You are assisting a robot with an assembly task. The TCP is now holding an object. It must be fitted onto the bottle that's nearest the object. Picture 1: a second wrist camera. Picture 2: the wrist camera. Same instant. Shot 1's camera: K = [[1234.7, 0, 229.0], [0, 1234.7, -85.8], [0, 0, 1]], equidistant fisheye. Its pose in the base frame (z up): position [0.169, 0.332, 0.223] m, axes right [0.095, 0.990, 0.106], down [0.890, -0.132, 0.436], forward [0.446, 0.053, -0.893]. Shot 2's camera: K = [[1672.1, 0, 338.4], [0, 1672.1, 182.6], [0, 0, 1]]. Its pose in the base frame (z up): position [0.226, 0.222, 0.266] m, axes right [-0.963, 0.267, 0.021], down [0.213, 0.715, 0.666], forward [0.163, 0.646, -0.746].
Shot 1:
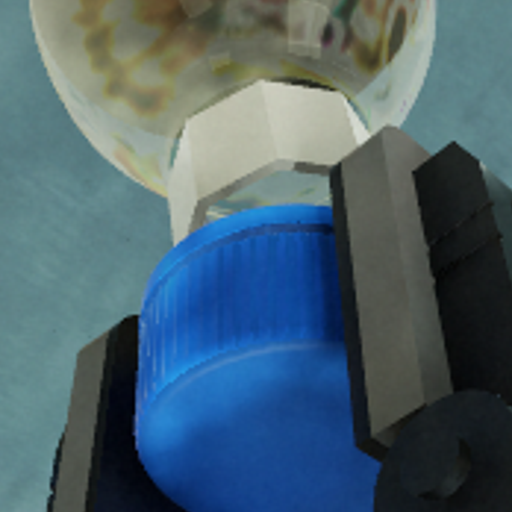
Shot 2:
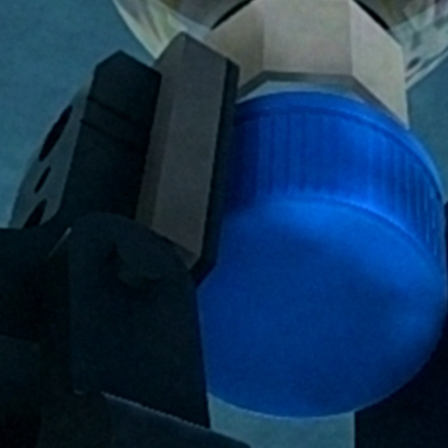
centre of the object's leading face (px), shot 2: (301, 209)
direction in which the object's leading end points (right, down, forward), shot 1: [0.01, -0.43, 0.90]
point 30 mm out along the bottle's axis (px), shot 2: (301, 350)
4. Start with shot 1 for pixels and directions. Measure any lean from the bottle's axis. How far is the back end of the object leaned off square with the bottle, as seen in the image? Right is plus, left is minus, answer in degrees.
-6°
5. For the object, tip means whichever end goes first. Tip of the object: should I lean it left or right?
Left.
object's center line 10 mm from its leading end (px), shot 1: (294, 388)
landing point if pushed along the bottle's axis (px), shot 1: (276, 247)
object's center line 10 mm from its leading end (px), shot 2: (300, 266)
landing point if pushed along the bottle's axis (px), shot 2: (300, 143)
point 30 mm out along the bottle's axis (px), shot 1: (338, 460)
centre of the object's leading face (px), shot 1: (291, 317)
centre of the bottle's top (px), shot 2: (300, 154)
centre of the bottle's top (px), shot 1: (290, 248)
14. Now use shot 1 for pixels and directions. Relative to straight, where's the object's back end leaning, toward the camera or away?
It's leaning toward the camera.
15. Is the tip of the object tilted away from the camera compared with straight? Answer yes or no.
yes
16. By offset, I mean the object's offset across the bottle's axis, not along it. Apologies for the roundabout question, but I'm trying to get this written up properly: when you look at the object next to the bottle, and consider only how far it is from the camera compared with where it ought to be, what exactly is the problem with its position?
It's too close to the camera
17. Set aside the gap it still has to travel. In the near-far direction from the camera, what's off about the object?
It's too near the camera.
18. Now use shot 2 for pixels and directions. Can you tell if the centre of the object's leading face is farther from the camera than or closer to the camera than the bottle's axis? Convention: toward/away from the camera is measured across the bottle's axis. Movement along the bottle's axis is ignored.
closer
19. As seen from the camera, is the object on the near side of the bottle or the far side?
near
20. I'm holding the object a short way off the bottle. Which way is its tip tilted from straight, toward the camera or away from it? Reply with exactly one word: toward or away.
away
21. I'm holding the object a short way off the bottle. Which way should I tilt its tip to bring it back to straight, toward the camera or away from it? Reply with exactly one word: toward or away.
toward
